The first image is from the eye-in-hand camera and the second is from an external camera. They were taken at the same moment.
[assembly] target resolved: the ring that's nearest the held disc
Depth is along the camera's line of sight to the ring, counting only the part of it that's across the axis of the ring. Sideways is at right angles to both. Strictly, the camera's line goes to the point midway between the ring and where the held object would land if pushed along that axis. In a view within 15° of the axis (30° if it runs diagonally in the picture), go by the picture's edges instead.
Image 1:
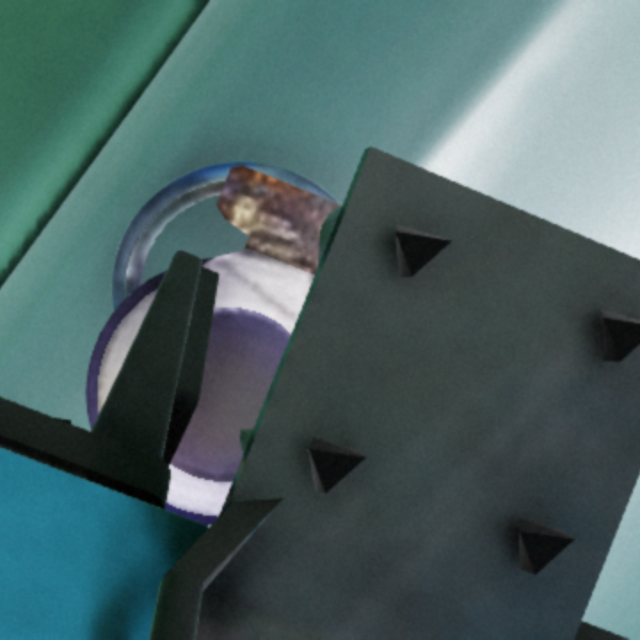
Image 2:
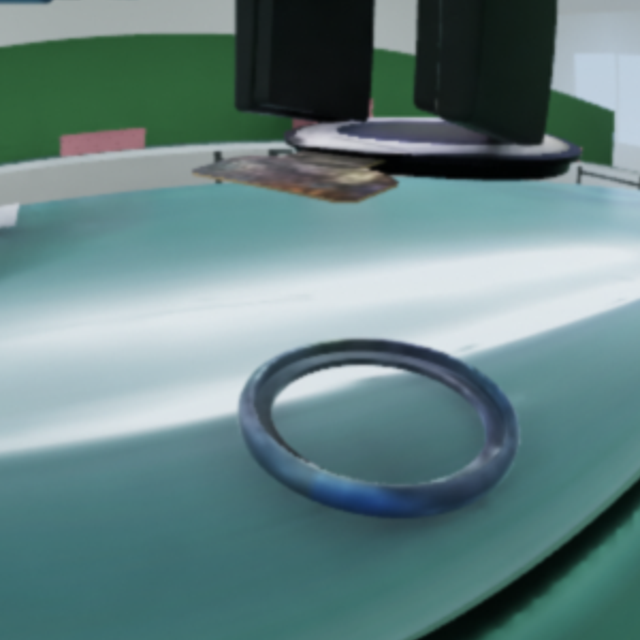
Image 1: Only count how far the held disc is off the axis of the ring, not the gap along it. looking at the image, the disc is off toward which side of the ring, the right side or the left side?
the left side
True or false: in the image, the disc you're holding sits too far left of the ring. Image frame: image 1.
True
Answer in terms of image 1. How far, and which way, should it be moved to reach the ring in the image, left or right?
0.9 mm right
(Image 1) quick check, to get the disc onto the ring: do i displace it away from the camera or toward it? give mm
away from the camera, 4.1 mm
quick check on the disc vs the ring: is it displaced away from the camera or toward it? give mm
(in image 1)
toward the camera, 4.1 mm
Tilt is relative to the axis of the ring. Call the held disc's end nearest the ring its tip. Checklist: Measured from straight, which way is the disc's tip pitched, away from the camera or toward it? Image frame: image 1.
The tip is pitched 7° away from the camera.
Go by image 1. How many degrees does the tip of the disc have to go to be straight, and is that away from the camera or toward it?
7°, toward the camera
